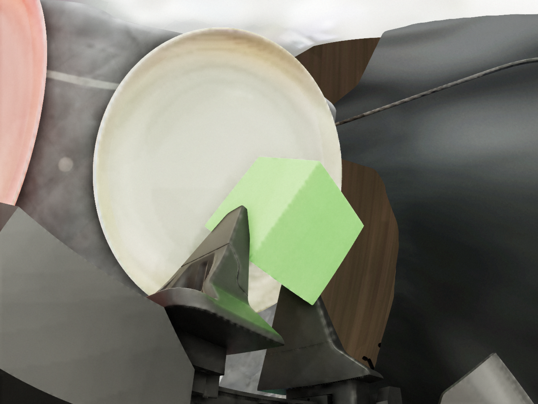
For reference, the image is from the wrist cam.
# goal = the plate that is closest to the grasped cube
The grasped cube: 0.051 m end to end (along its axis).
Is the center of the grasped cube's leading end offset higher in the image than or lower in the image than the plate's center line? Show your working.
Leading end at (259, 215), plate at (257, 173)
Gap along the axis ≈ 13.3 mm
Pushed straight in, it lands at (246, 213)
Its miss has a component of 40.7 px toward the bottom of the picture
Scale that way ≈ 1.58 px/mm
Offset = 40.7 / 1.58 = 25.8 mm
=> Lower

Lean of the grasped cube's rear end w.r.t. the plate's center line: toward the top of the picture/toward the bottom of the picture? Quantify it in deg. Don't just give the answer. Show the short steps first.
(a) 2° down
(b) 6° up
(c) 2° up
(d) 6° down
Leading end at (259, 215)
50 mm back along its center line: (318, 239)
If it were straight, that would be at (328, 228)
The difference has a component of 10.8 px toward the bottom of the picture
At about 2.19 px/mm, that's 10.8 / 2.19 = 4.9 mm
Its rear end leans asin(4.9 / 50) = 6° that way, so its leading end points toward the top of the picture
=> d

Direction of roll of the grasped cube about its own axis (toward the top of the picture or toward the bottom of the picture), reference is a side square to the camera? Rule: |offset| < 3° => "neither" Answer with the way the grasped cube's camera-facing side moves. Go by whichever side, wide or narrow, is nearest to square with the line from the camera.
Up

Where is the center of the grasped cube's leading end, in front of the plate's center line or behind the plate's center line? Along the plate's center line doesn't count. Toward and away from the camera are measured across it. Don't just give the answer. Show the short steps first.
Leading end at (259, 215), plate at (257, 173)
Gap along the axis ≈ 13.3 mm
Pushed straight in, it lands at (246, 213)
Its miss has a component of 7.0 px toward the viewer
Scale that way ≈ 1.24 px/mm
Offset = 7.0 / 1.24 = 5.6 mm
=> In front

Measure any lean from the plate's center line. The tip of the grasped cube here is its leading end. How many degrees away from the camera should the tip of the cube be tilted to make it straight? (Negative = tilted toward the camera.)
-7°

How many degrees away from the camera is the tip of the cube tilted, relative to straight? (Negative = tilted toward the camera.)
7°
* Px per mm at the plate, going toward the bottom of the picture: 1.6
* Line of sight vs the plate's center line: 39°
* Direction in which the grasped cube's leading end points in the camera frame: [-0.55, -0.17, 0.82]
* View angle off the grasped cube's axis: 34°
